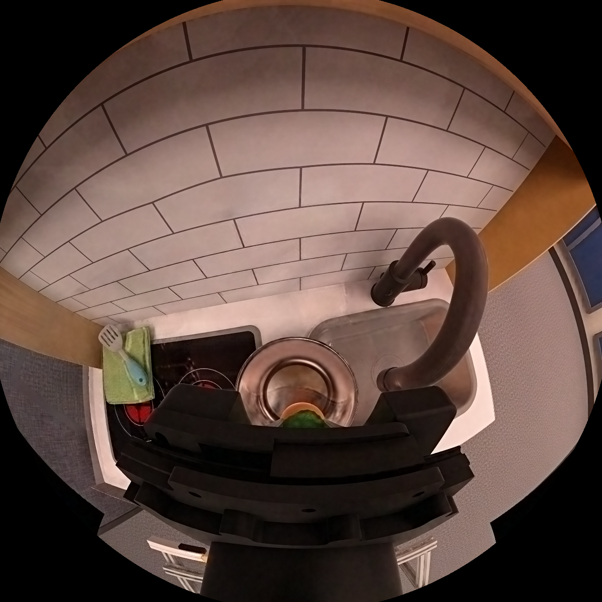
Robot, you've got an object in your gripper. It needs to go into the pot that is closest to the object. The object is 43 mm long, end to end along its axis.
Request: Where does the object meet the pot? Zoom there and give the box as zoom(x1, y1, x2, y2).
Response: zoom(200, 300, 450, 550)
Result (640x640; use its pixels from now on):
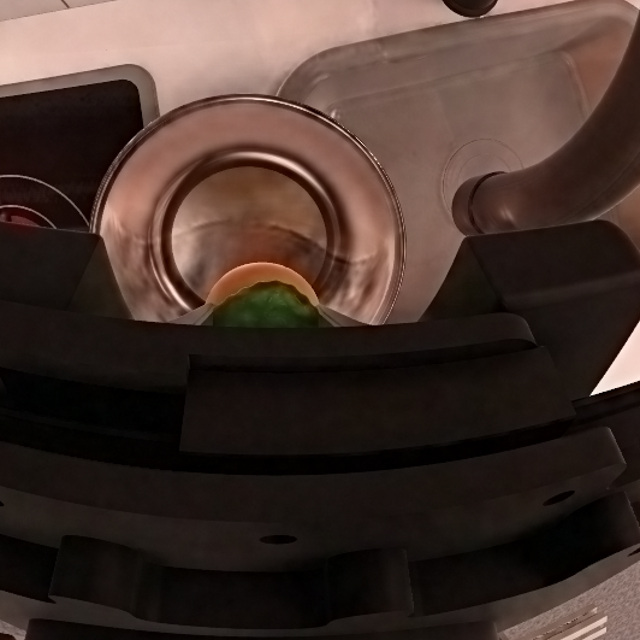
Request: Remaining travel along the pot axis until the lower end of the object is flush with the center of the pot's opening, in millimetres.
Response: Unclear when looking along the axis: roughly 12 to 34 mm. A look from the side would help.
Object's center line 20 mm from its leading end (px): (262, 324)
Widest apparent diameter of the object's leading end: 111 px
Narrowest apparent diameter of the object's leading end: 103 px
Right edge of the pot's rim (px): (397, 242)
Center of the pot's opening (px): (245, 247)
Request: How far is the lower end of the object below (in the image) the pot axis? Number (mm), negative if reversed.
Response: 22.2
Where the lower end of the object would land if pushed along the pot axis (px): (261, 305)
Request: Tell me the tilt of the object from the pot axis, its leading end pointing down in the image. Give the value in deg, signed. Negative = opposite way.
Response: 1.1
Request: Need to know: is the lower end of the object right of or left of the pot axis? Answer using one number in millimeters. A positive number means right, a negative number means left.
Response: 5.6
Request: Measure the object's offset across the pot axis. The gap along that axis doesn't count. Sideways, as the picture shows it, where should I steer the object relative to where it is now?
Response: Further left
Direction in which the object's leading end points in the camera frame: [0.01, 0.39, 0.92]
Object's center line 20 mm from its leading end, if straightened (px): (263, 325)
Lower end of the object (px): (262, 314)
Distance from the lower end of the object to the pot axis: 22.9 mm
